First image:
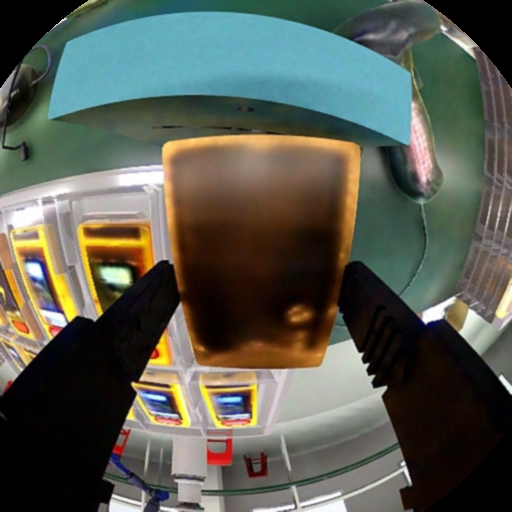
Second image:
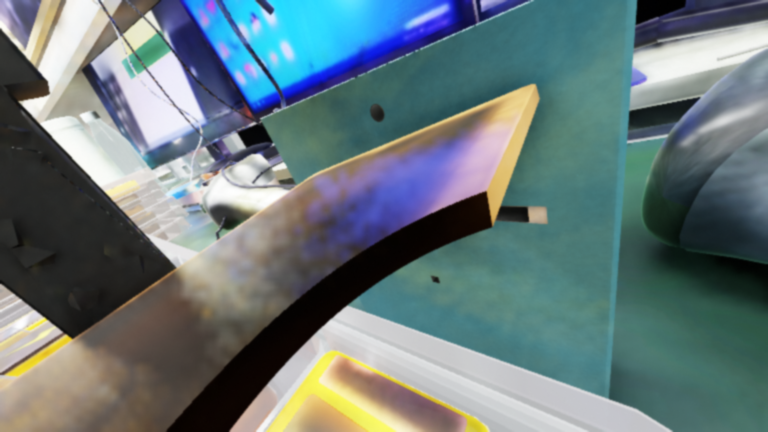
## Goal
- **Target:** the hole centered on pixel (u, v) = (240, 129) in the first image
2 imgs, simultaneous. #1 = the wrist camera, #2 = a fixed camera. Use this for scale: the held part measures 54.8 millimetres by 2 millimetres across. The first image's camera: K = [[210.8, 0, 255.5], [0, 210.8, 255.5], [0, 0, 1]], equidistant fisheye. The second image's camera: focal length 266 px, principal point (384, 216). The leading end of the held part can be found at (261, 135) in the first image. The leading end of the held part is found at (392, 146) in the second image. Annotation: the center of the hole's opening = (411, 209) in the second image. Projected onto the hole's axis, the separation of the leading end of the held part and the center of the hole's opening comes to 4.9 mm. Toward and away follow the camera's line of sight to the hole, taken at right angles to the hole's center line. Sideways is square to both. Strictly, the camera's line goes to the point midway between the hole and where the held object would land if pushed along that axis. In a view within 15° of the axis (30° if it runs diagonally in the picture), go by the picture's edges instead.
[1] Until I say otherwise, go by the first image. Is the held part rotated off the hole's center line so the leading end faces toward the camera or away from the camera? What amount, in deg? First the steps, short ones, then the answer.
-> Leading end at (261, 135)
50 mm back along its center line: (260, 299)
If it were straight, that would be at (244, 300)
The difference has a component of 0.8 px away from the camera
At about 1.72 px/mm, that's 0.8 / 1.72 = 0.5 mm
Its rear end leans asin(0.5 / 50) = 1° that way, so its leading end points toward the camera
=> toward, 1 deg

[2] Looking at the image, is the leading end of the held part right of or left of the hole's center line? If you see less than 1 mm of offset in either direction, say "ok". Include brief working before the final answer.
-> Leading end at (261, 135), hole at (240, 129)
Gap along the axis ≈ 4.9 mm
Pushed straight in, it lands at (263, 118)
Its miss has a component of 21.5 px right
Scale that way ≈ 3.3 px/mm
Offset = 21.5 / 3.3 = 6.5 mm
=> right

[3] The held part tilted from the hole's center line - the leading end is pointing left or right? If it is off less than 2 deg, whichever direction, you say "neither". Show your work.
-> Leading end at (261, 135)
50 mm back along its center line: (260, 299)
If it were straight, that would be at (244, 300)
The difference has a component of 16.0 px right
At about 3.04 px/mm, that's 16.0 / 3.04 = 5.3 mm
Its rear end leans asin(5.3 / 50) = 6° that way, so its leading end points left
=> left

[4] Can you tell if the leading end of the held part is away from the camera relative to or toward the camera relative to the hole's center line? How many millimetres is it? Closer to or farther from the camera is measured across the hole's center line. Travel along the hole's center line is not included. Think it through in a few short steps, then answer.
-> The first image: leading end at (261, 135), hole at (240, 129)
The second image: leading end at (392, 146), hole at (411, 209)
Let g be the gap along the axis, d the offset away from the first image's camera, and s the offset to the right in the first image
s ≈ 6.5 mm
In the first image it looks 1.0 mm out along the axis: 0.98 g + 0.2 d - 0.01 s = 1.0
In the second image it looks -11.9 mm across the axis (right is positive): 0.83 d + 0.56 s = -11.9
Solving: g = 4.9 mm, d = -18.7 mm
=> toward, 18.7 mm

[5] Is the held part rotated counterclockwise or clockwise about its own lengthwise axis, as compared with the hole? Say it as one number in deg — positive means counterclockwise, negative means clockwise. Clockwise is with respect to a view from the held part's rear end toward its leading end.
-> +9
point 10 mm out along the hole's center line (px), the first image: (237, 156)
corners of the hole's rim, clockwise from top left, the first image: (159, 126), (318, 141), (314, 142), (162, 128)
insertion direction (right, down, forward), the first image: [0.11, -0.92, -0.38]
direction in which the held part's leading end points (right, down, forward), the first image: [0.00, -0.92, -0.39]
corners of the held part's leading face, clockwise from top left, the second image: (315, 173), (535, 81), (539, 95), (319, 179)
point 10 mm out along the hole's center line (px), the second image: (390, 232)
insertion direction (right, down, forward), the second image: [0.57, -0.56, 0.60]
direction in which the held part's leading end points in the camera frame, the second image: [0.49, -0.56, 0.67]
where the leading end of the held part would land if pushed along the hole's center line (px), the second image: (404, 137)

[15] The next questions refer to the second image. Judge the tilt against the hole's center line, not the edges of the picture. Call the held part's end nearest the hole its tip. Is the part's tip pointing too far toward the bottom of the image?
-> No

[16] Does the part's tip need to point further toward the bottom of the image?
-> Yes
